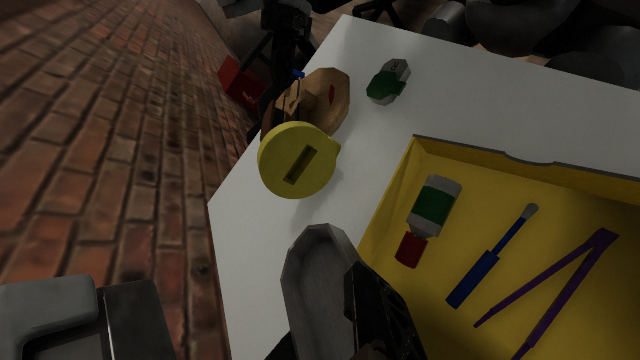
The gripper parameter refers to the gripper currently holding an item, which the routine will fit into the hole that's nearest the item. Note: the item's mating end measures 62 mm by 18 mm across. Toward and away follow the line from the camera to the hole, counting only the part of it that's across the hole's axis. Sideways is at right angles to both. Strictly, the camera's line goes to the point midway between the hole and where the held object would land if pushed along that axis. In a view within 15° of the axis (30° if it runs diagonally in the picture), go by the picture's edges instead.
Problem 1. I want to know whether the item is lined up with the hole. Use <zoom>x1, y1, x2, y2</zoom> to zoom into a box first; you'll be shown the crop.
<zoom>130, 0, 490, 360</zoom>
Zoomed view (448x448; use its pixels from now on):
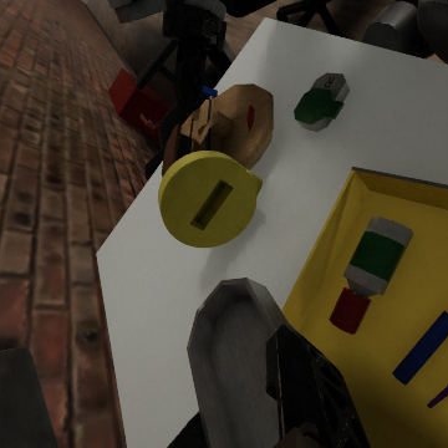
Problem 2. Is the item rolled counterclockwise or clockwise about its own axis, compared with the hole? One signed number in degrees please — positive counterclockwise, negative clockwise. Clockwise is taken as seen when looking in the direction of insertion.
-2
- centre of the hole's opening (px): (211, 206)
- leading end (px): (218, 299)
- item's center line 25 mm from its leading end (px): (229, 327)
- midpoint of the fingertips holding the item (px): (245, 368)
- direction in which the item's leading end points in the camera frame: [-0.32, -0.46, 0.83]
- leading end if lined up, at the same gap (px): (264, 286)
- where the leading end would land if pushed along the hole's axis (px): (182, 210)
